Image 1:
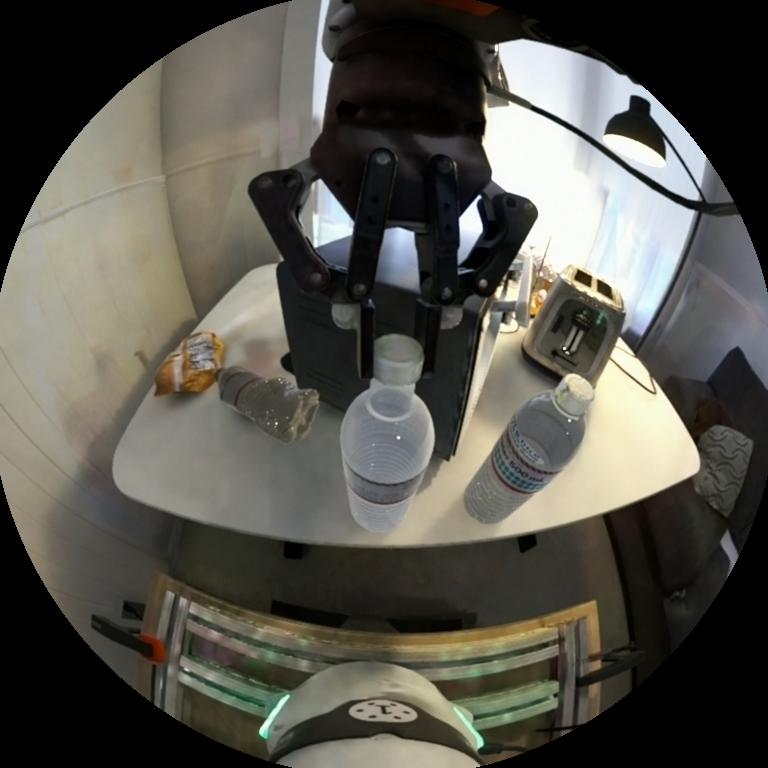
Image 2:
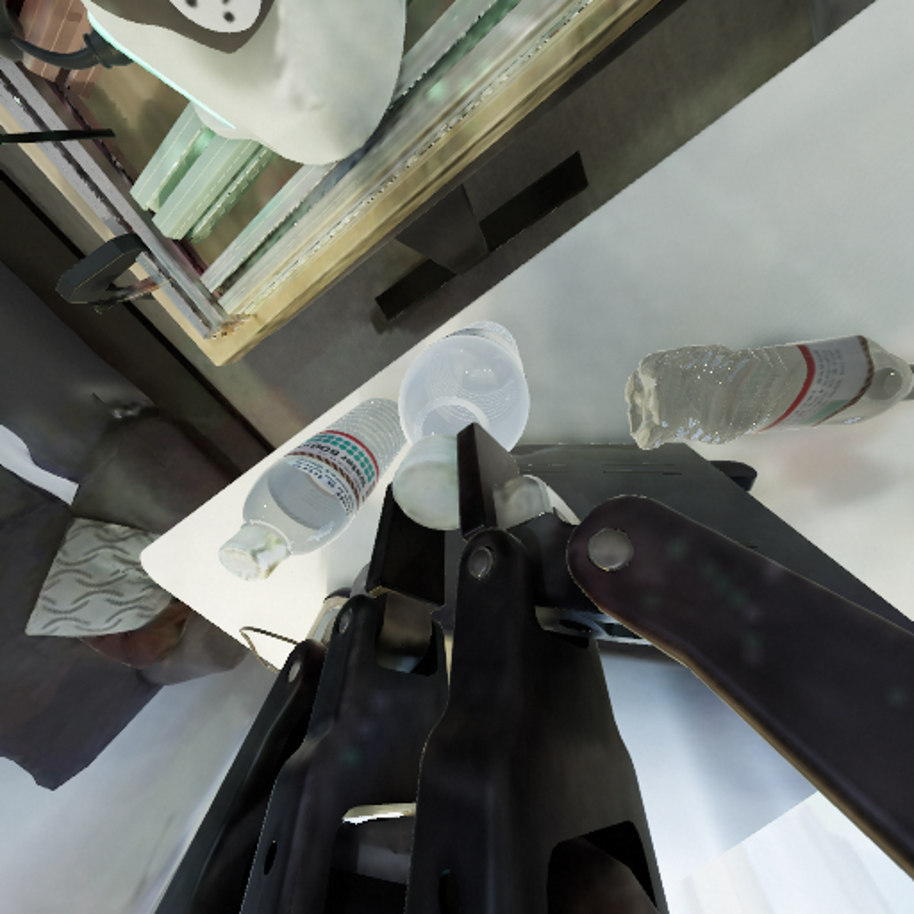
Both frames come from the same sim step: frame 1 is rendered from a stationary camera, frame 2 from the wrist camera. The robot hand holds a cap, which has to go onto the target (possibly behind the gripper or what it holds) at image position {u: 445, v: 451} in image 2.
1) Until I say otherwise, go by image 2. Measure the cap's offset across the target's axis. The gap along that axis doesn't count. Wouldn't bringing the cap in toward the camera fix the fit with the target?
Yes

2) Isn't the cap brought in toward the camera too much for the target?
No

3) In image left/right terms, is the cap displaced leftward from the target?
No
